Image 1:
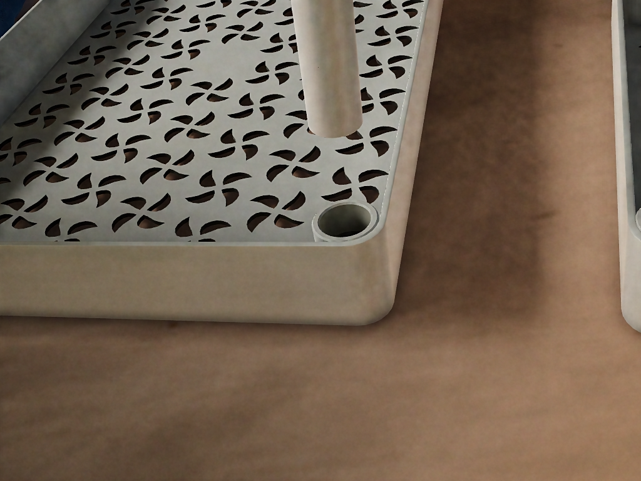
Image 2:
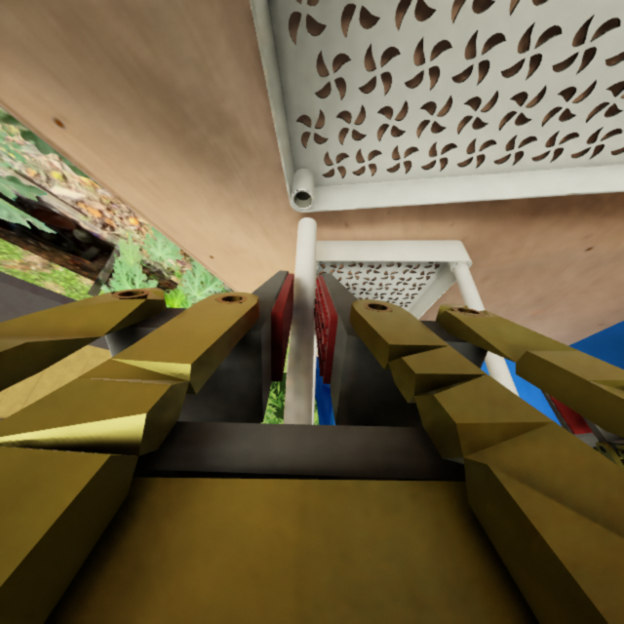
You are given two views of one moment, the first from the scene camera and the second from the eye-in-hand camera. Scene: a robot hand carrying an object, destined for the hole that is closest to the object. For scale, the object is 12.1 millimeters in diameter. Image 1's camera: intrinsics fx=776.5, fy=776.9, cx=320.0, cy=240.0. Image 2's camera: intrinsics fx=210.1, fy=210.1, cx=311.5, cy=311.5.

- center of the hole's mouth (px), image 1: (344,219)
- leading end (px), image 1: (335,123)
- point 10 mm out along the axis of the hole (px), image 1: (338,185)
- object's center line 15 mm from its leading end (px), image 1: (329,62)
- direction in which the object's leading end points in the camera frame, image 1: [0.11, 0.74, 0.66]
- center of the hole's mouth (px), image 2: (302,200)
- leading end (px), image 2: (307,224)
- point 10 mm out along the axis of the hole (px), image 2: (302,209)
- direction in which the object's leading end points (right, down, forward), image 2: [0.03, -0.91, 0.41]
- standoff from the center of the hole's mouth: 24.2 mm
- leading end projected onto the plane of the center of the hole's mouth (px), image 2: (308,200)
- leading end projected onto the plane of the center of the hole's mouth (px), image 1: (350,208)

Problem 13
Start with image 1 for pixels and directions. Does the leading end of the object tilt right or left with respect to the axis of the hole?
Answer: left

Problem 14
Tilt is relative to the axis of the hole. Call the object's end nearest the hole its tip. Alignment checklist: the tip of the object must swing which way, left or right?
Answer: right

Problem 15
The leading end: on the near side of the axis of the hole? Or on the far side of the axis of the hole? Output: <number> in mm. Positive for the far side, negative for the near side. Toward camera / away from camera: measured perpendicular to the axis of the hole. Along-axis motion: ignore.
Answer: 3.8

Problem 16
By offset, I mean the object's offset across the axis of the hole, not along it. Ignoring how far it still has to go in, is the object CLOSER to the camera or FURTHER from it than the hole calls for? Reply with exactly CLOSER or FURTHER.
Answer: FURTHER

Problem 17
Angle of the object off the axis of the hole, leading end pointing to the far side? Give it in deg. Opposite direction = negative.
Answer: 2

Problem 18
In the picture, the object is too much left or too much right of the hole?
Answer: Too much right

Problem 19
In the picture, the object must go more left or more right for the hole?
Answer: More left
